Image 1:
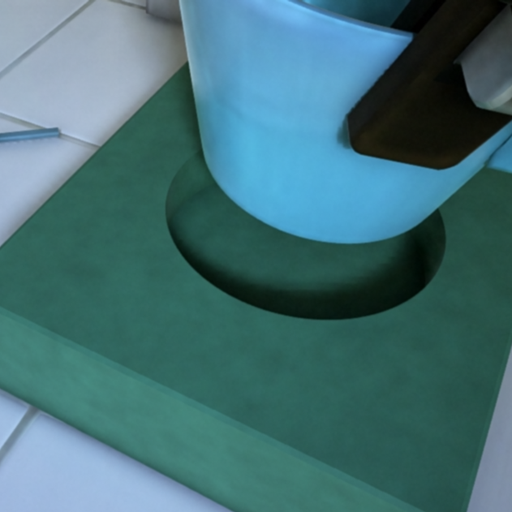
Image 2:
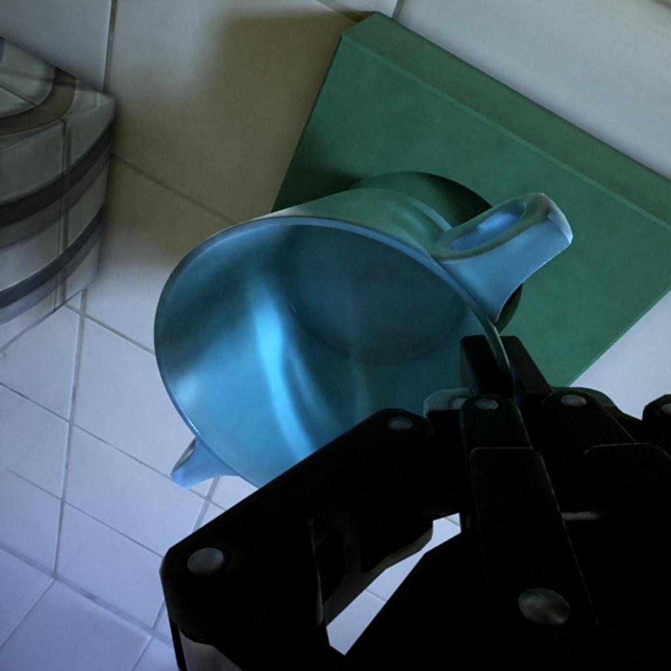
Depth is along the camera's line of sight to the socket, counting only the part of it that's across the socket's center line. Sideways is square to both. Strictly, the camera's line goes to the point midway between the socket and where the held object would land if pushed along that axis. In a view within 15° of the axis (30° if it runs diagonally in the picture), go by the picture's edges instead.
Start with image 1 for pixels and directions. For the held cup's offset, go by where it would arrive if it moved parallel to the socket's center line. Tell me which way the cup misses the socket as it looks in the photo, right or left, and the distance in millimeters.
Right, 0.8 millimeters

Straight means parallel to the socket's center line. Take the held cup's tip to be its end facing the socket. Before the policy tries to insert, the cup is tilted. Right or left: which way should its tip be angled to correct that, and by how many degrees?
Right, 3.6 degrees

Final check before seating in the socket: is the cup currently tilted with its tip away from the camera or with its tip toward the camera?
It is tilted with its tip 3.4° away from the camera.

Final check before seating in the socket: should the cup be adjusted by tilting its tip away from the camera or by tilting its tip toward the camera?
It should be adjusted by tilting its tip 3.4° toward the camera.

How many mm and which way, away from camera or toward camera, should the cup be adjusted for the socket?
10.8 mm toward the camera.

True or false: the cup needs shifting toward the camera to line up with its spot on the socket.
True

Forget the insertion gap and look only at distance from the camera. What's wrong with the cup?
Too far from the camera.
